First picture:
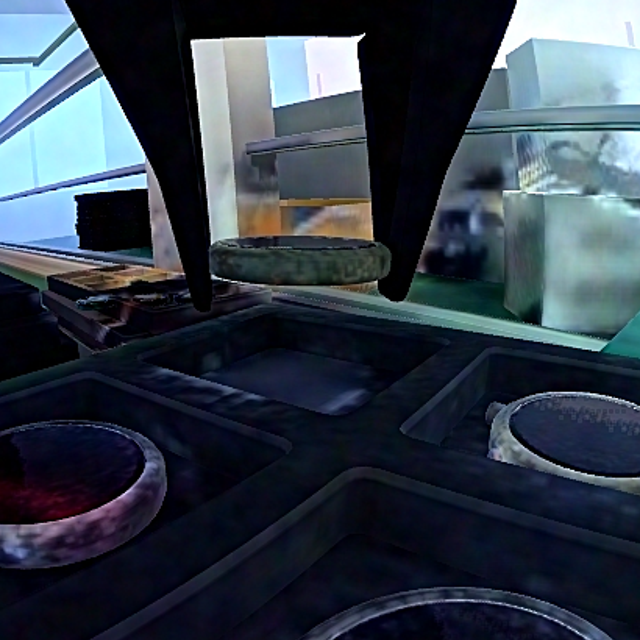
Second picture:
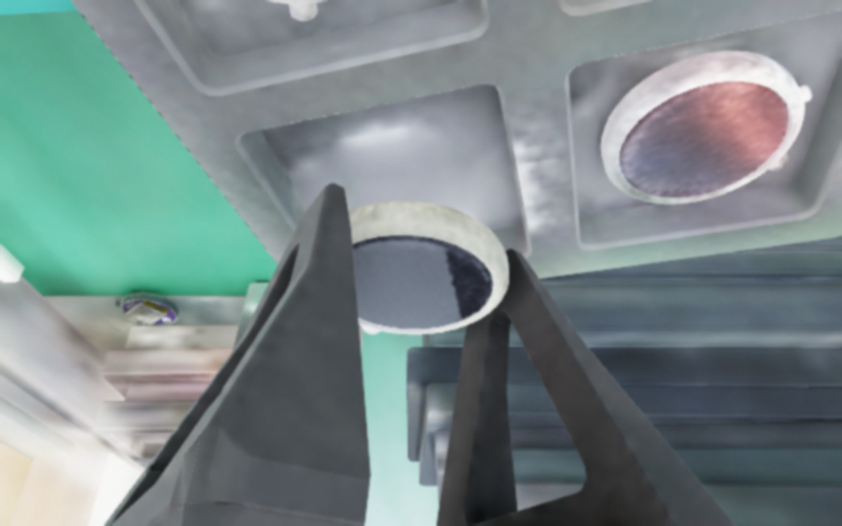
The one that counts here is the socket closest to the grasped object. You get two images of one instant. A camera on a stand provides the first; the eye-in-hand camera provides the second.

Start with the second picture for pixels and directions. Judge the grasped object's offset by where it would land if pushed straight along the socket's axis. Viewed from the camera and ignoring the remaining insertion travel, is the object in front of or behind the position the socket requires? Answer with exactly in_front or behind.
in_front
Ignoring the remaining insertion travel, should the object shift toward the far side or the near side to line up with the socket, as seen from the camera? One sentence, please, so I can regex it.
It should shift toward the far side.
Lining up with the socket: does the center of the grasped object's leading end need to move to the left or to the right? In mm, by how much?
left, 3 mm
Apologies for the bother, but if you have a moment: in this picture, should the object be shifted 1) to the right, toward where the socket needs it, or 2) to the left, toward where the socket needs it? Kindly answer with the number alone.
2
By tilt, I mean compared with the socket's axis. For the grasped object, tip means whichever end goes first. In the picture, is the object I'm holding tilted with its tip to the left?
No
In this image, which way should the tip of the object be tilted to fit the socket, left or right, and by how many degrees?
Left, 2 degrees
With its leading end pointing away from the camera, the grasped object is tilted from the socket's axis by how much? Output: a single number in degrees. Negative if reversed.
1
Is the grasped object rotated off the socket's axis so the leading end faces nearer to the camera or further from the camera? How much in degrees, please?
further, 1°
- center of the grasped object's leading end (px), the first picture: [298, 275]
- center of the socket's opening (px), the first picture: [297, 349]
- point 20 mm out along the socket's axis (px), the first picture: [295, 274]
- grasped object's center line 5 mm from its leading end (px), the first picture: [298, 255]
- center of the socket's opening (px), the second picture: [399, 205]
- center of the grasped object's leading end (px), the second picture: [409, 259]
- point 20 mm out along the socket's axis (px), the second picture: [398, 268]
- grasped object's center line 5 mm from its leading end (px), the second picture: [408, 277]
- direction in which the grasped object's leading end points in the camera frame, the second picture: [0.04, -0.81, 0.59]
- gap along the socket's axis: 21 mm
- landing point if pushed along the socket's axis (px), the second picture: [410, 193]
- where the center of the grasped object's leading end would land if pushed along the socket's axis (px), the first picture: [300, 355]
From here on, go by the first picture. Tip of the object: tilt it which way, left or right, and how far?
2° to the right
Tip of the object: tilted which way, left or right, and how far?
2° to the left
